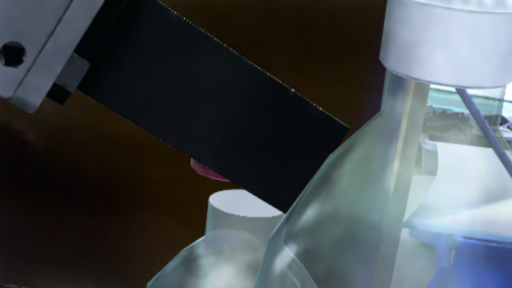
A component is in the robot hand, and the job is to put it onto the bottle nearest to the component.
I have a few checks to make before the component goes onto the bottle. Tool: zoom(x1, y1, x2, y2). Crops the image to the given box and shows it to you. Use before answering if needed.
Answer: zoom(130, 90, 300, 260)
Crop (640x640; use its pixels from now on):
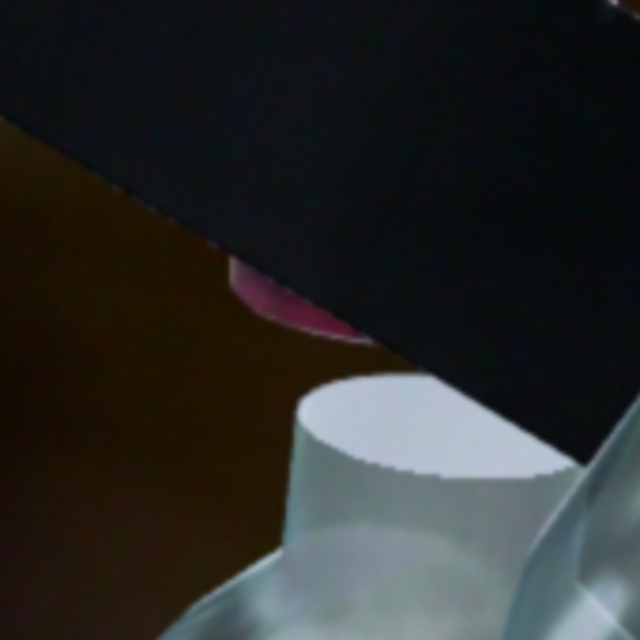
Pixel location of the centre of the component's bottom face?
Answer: [398, 308]
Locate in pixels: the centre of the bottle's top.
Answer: [446, 424]
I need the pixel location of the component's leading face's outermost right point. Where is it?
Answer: [569, 325]
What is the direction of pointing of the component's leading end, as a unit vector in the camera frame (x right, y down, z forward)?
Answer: [-0.10, 0.97, 0.22]
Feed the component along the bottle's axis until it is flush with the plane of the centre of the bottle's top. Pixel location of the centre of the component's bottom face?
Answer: [388, 398]
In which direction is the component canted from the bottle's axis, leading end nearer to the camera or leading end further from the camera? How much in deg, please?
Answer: 4° nearer
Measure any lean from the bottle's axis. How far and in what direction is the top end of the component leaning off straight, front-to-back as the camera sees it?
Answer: 4° away from the camera
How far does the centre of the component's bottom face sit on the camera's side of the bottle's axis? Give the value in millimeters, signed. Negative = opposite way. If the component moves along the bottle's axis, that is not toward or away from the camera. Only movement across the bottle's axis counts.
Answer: -4.5
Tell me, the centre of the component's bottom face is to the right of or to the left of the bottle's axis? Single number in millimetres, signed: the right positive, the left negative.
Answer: -4.5
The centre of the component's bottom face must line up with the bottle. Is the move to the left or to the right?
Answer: right
